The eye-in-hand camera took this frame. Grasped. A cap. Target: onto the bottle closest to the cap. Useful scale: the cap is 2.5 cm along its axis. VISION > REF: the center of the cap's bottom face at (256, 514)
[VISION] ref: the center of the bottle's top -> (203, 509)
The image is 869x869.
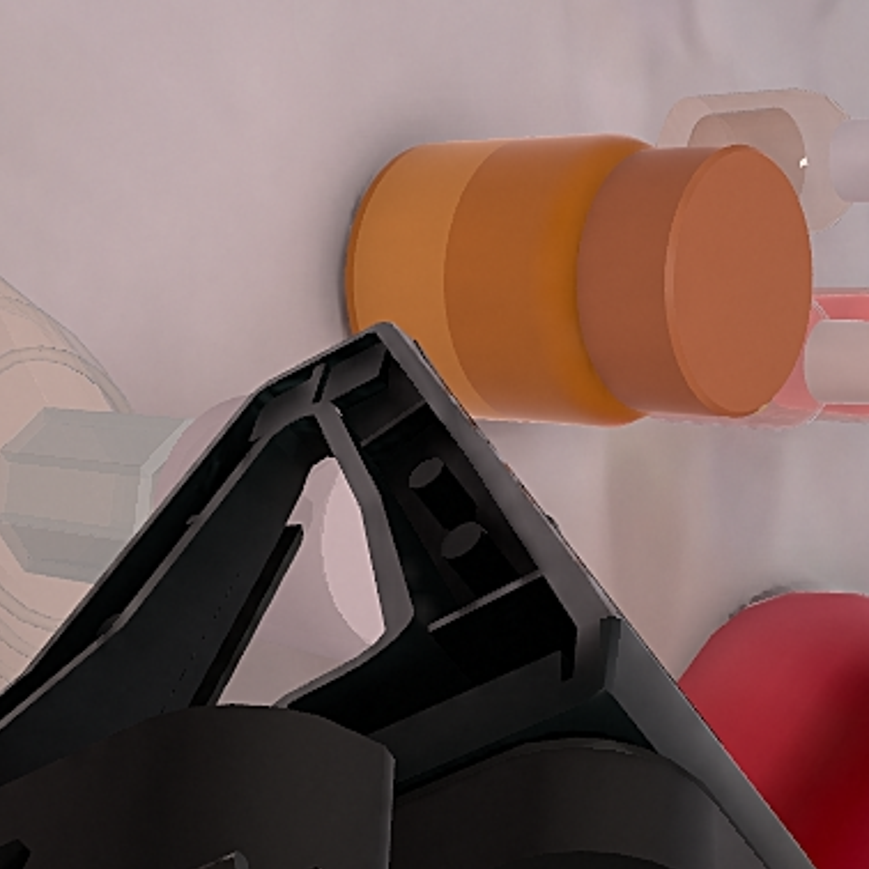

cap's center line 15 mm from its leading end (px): (359, 527)
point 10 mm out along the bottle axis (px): (283, 519)
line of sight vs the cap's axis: 34°
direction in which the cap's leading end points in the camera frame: [-0.61, -0.02, 0.80]
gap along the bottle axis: 4.2 mm
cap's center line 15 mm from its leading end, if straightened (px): (383, 530)
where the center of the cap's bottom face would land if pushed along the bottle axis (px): (223, 510)

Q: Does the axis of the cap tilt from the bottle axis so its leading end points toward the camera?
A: no

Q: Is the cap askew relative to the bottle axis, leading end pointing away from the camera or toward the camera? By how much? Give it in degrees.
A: away, 10°

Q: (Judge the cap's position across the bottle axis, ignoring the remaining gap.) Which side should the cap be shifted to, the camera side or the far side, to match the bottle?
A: The camera side, 2.5 mm.

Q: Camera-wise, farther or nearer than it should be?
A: Farther
